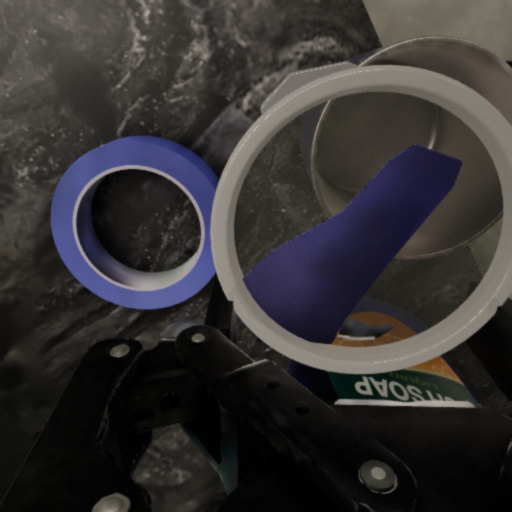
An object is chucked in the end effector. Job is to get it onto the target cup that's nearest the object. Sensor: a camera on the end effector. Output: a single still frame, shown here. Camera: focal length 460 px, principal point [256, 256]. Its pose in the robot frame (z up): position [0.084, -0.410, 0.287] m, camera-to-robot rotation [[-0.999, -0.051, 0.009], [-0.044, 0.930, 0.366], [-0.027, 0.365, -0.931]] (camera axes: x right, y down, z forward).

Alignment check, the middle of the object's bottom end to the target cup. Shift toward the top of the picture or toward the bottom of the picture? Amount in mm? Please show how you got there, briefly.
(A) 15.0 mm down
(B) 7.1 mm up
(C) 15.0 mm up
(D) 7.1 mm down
Leading end at [359, 236], target cup at [421, 157]
Gap along the axis ≈ 54.2 mm
Pushed straight on, it lands at [335, 193]
Its miss has a component of 36.9 px toward the bottom of the picture
Scale that way ≈ 2.46 px/mm
Offset = 36.9 / 2.46 = 15.0 mm
Answer: C
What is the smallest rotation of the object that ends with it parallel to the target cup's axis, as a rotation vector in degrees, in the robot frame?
[0, 0, 0]
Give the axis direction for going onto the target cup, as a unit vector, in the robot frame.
[0.00, 0.00, -1.00]
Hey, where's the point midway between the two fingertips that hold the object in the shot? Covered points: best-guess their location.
[344, 291]
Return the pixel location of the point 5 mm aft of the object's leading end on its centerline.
[362, 242]
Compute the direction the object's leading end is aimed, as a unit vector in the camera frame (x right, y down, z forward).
[0.03, -0.36, 0.93]
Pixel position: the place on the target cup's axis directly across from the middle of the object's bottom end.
[479, 188]
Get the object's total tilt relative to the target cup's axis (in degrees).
0 degrees
